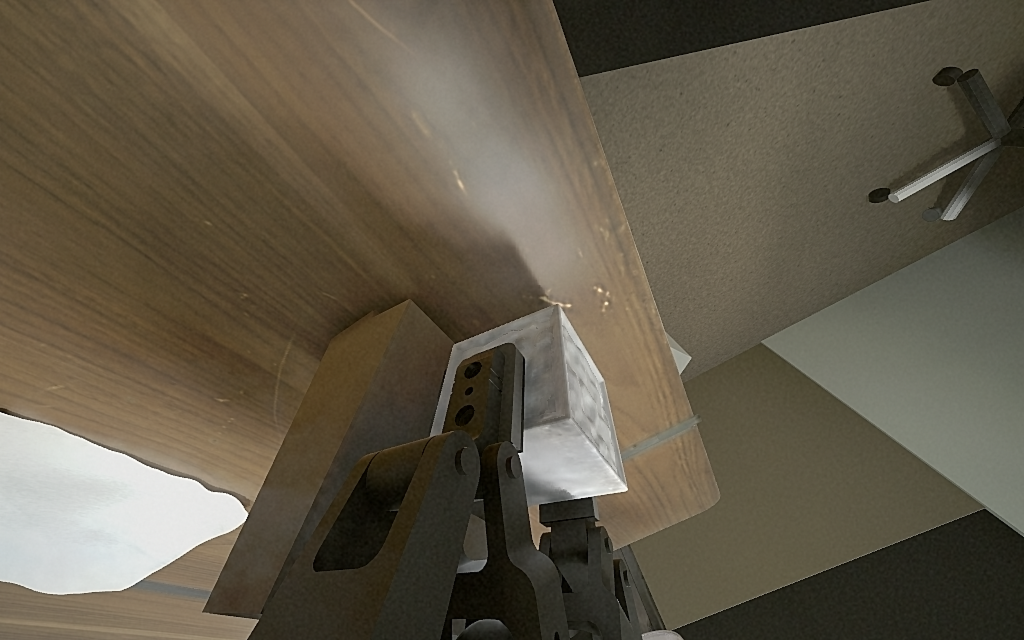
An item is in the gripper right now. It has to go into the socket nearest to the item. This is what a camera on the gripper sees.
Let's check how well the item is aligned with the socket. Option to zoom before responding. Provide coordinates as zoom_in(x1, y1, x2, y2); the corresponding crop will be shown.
zoom_in(350, 240, 700, 590)
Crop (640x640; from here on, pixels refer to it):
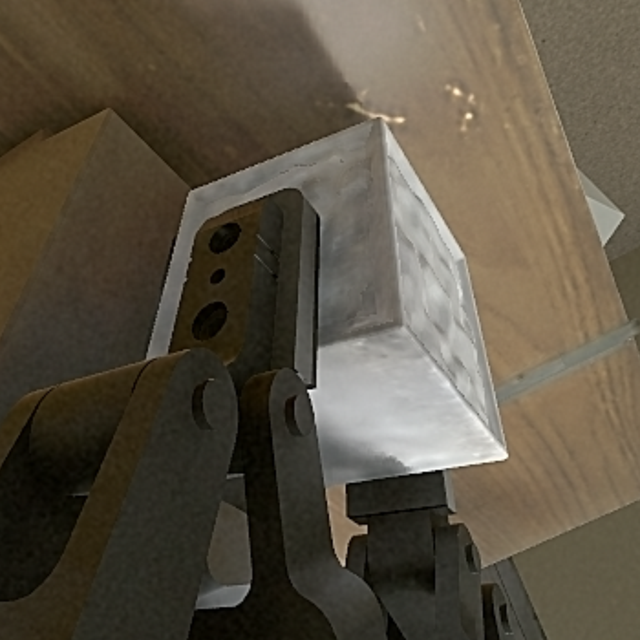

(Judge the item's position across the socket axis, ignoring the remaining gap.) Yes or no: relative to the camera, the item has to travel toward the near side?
No

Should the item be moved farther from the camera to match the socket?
Yes

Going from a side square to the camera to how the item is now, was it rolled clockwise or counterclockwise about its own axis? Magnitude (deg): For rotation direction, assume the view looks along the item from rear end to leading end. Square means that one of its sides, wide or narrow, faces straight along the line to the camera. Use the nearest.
35.6° clockwise

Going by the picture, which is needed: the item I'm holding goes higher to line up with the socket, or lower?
lower

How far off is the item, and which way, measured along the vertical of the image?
7.9 mm toward the top

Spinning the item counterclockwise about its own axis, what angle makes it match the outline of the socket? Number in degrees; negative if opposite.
0.5
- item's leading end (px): (235, 338)
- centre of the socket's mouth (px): (220, 376)
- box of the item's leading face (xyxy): [131, 190, 297, 493]
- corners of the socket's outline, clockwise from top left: (174, 235), (283, 334), (268, 525), (117, 444)
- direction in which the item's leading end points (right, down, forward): [-0.86, 0.34, 0.37]
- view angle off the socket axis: 54.4°
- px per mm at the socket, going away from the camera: 2.3
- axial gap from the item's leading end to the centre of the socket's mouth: 12.3 mm
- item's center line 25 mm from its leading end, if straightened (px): (327, 313)
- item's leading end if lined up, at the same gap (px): (260, 366)
